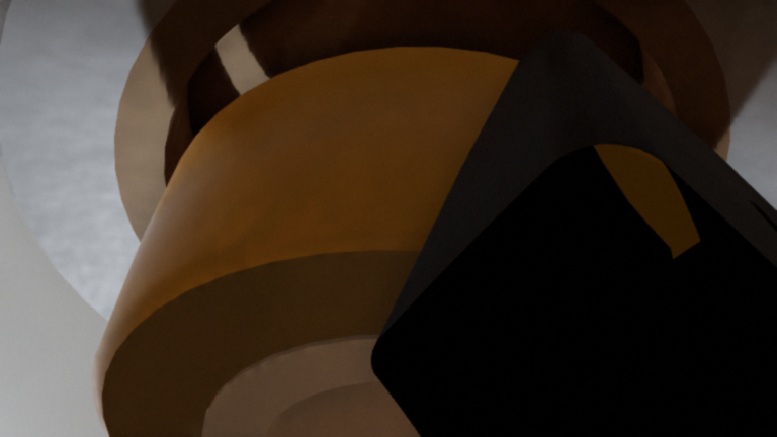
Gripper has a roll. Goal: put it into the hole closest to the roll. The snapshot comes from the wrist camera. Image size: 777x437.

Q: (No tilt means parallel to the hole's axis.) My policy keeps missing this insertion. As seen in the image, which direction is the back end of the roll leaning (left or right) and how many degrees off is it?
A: Left, 5.6 degrees

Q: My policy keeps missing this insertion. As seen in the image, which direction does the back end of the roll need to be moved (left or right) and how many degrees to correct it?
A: Right, 5.6 degrees

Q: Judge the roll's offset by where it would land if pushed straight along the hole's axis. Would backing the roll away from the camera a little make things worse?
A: Yes

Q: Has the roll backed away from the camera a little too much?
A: Yes

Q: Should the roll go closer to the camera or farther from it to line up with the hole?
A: Closer
